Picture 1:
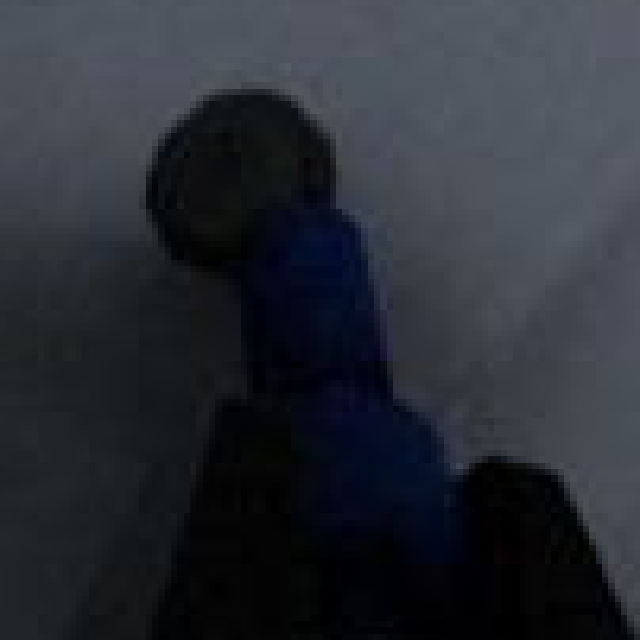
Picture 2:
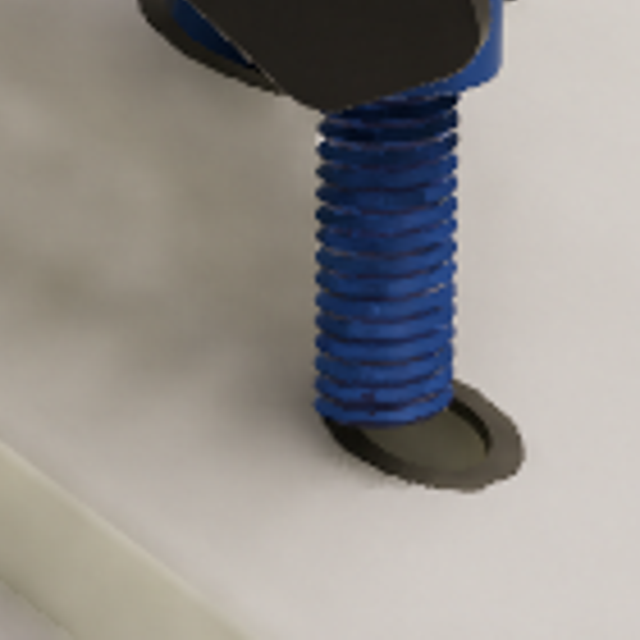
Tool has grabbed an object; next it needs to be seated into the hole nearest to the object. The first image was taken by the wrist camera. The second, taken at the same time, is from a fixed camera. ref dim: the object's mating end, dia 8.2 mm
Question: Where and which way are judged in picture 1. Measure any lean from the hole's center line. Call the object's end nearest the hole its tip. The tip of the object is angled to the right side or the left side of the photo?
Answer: It is angled to the right side.
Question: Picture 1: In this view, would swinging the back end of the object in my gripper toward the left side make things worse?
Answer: Yes
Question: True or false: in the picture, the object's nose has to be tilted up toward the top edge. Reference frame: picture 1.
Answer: False
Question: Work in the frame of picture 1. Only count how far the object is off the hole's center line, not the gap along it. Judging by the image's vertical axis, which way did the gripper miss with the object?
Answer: Down
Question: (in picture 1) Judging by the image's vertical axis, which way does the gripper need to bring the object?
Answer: Up
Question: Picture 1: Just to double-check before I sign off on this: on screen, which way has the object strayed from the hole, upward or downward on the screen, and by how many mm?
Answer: Downward, 3.6 mm
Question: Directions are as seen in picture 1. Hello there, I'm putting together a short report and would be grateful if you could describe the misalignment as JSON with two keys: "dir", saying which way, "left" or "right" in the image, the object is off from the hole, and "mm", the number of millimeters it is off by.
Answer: {"dir": "right", "mm": 2.7}
